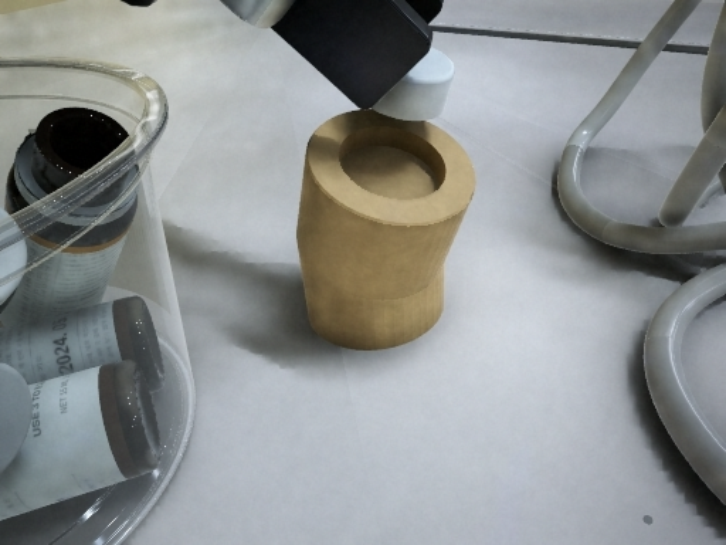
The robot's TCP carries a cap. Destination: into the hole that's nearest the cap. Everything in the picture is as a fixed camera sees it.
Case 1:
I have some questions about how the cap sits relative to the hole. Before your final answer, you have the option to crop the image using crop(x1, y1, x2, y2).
crop(260, 10, 510, 260)
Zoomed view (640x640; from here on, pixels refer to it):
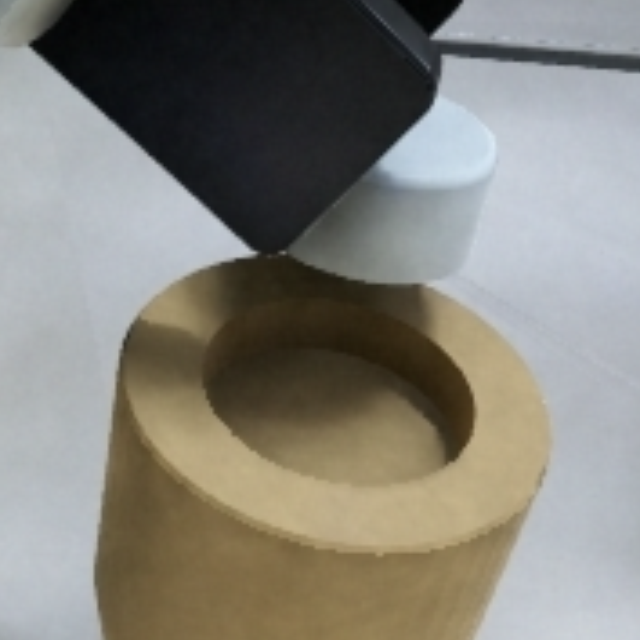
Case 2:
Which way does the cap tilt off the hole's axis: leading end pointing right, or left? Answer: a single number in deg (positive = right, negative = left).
1
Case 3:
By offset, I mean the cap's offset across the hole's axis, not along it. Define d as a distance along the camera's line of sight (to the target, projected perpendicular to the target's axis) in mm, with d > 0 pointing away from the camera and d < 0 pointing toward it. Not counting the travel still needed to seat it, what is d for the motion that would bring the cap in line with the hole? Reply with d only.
-14.1
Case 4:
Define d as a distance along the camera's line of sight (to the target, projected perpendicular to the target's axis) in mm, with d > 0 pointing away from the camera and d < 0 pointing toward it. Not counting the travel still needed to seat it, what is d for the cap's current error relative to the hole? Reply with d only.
14.1
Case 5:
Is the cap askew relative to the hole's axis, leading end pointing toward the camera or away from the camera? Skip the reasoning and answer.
Toward
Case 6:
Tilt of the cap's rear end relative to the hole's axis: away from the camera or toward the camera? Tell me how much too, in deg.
Away, 6°
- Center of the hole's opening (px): [339, 387]
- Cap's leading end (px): [361, 224]
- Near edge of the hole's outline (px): [316, 479]
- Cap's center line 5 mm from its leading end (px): [372, 174]
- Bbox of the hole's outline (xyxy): [201, 299, 475, 486]
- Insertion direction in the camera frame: [-0.17, 0.62, 0.76]
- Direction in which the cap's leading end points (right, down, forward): [-0.17, 0.71, 0.69]
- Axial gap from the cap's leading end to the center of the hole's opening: 8.1 mm
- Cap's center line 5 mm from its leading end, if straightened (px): [372, 177]
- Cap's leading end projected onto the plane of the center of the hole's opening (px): [343, 294]
